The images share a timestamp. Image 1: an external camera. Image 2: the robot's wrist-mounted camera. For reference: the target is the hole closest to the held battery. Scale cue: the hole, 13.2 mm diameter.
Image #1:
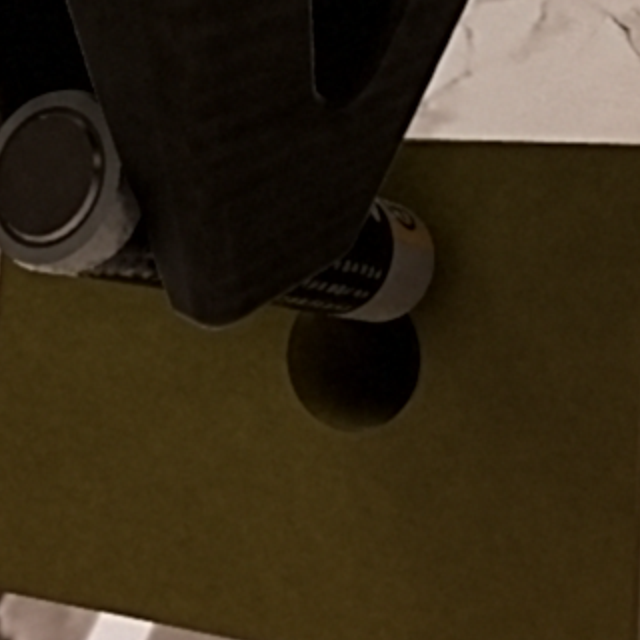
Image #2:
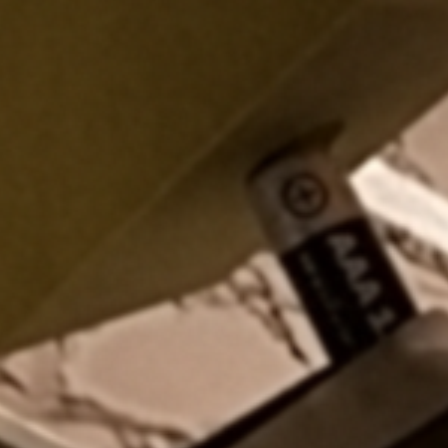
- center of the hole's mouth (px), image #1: (351, 356)
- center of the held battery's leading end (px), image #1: (386, 263)
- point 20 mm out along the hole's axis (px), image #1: (234, 374)
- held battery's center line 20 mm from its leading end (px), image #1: (263, 231)
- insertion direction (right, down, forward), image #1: [0.36, 0.12, 0.92]
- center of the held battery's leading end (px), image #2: (285, 162)
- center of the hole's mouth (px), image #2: (295, 154)
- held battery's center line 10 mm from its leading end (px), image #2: (328, 248)
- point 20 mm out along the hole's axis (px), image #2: (394, 306)
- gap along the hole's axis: 2 mm
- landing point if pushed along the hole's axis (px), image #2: (272, 142)
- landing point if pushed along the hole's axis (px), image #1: (397, 263)

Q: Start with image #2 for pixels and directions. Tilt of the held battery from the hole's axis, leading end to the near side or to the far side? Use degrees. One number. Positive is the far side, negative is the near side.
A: +3

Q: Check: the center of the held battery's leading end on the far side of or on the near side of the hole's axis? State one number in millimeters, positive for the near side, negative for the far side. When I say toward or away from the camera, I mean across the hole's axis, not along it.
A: +9
